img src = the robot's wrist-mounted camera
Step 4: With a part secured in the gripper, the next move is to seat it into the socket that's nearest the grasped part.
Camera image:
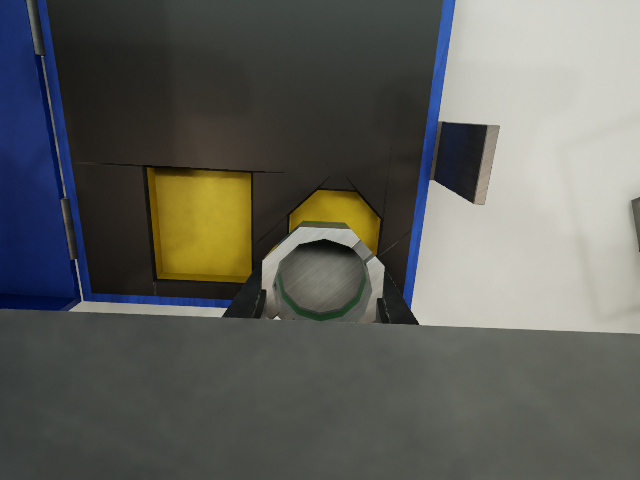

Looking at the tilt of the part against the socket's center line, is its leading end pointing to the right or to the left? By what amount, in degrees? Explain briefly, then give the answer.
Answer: Leading end at (321, 270)
30 mm back along its center line: (322, 288)
If it were straight, that would be at (321, 305)
The difference has a component of 1.6 px to the right
At about 2.93 px/mm, that's 1.6 / 2.93 = 0.5 mm
Its rear end leans asin(0.5 / 30) = 1° that way, so its leading end points to the left
=> 1° left

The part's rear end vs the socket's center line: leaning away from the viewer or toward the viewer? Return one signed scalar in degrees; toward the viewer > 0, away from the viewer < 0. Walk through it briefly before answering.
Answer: If it were straight, the part would be seen about 23° from end-on
It's seen about 12° from end-on
Its rear end leans 23 - 12 = 11° toward the viewer, so its leading end points away from the viewer
=> 11

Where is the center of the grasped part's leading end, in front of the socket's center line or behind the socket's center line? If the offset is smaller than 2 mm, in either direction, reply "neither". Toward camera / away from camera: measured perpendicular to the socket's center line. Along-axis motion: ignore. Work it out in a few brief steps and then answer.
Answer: Leading end at (321, 270), socket at (333, 236)
Gap along the axis ≈ 27.0 mm
Pushed straight in, it lands at (321, 248)
Its miss has a component of 12.1 px away from the viewer
Scale that way ≈ 1.95 px/mm
Offset = 12.1 / 1.95 = 6.2 mm
=> behind
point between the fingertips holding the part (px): (322, 271)
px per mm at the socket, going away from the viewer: 2.0
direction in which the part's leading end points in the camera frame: [0.00, -0.12, 0.99]
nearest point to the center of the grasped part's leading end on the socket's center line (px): (335, 256)
